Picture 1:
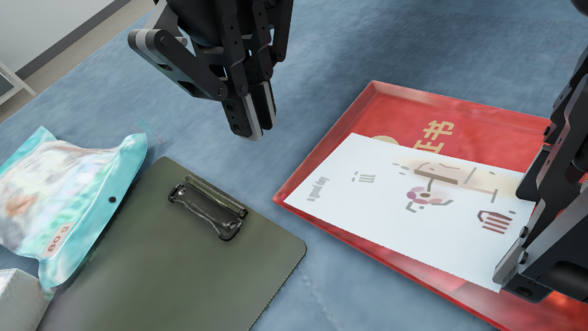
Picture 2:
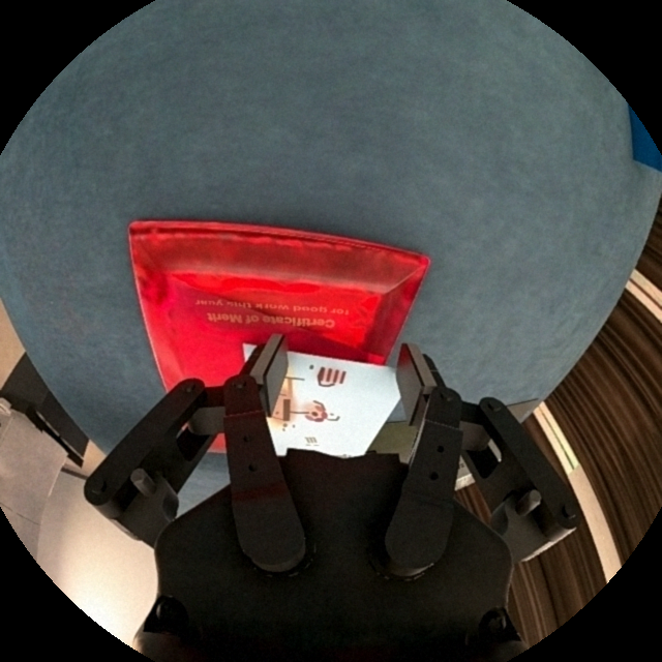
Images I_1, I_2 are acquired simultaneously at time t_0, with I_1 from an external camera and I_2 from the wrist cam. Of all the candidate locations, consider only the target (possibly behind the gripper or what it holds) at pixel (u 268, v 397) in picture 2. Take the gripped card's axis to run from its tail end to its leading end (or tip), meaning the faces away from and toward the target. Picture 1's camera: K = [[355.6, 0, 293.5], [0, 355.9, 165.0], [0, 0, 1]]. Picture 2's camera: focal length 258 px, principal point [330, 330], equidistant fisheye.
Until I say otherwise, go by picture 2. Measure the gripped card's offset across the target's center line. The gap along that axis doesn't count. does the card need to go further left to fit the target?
yes
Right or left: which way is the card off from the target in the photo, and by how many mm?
Right, 35 mm
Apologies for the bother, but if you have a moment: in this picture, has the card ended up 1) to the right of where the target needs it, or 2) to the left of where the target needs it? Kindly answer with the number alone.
1
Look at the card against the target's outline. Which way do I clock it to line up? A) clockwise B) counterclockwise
A
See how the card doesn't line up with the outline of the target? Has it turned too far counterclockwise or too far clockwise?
counterclockwise
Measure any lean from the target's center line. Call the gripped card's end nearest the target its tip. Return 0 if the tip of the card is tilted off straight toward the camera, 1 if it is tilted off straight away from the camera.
0
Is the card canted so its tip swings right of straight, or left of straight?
Right
